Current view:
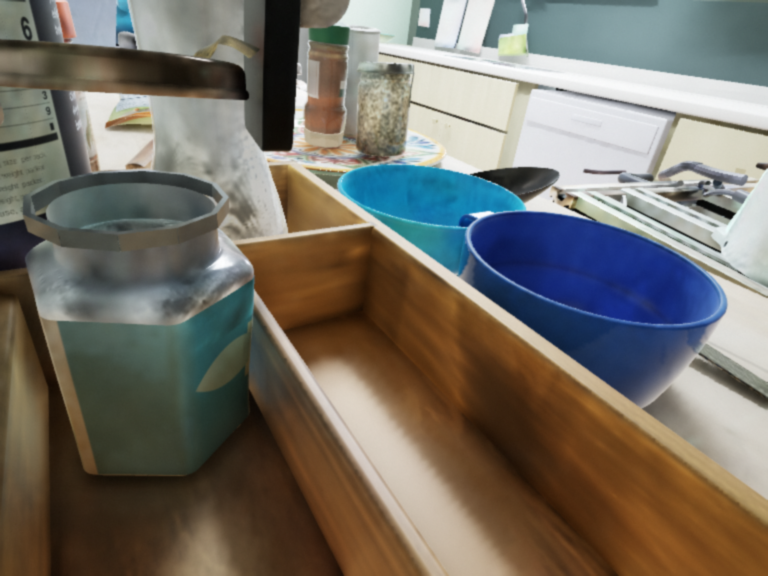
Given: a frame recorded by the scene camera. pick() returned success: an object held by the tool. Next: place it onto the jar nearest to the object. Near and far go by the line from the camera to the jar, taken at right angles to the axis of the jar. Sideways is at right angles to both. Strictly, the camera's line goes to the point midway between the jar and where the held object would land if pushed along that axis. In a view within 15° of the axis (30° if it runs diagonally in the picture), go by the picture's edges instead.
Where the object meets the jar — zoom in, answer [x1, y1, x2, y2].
[0, 0, 380, 380]
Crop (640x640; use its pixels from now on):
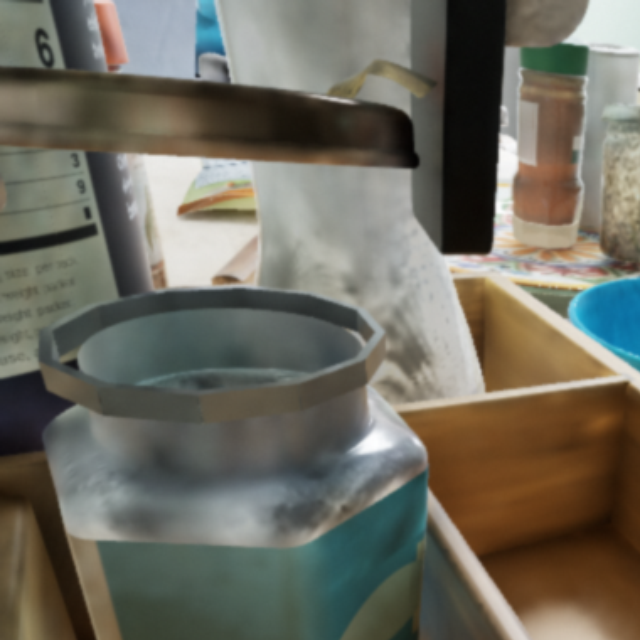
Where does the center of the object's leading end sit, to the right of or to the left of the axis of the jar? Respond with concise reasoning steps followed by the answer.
Bottom at (211, 156), jar at (223, 331)
Gap along the axis ≈ 24.4 mm
Pushed straight on, it lands at (240, 342)
Its miss has a component of 14.6 px right
Scale that way ≈ 7.9 px/mm
Offset = 14.6 / 7.9 = 1.8 mm
Final answer: Right
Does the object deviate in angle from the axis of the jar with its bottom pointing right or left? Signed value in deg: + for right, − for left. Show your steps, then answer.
Bottom at (211, 156)
10 mm back along its center line: (198, 66)
If it were straight, that would be at (196, 66)
The difference has a component of 1.5 px right
At about 9.65 px/mm, that's 1.5 / 9.65 = 0.2 mm
Its tail end leans asin(0.2 / 10) = 1° that way, so its bottom points left
Final answer: -1
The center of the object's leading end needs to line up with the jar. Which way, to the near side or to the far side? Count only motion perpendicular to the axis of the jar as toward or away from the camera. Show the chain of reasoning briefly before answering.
Bottom at (211, 156), jar at (223, 331)
Gap along the axis ≈ 24.4 mm
Pushed straight on, it lands at (240, 342)
Its miss has a component of 12.4 px to the near side
Scale that way ≈ 2.49 px/mm
Offset = 12.4 / 2.49 = 5.0 mm
Final answer: Far side
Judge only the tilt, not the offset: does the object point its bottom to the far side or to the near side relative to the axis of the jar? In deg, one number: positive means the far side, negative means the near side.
-9
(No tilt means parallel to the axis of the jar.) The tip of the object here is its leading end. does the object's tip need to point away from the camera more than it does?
yes
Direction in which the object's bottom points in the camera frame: [-0.06, 0.93, 0.37]
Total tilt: 9°
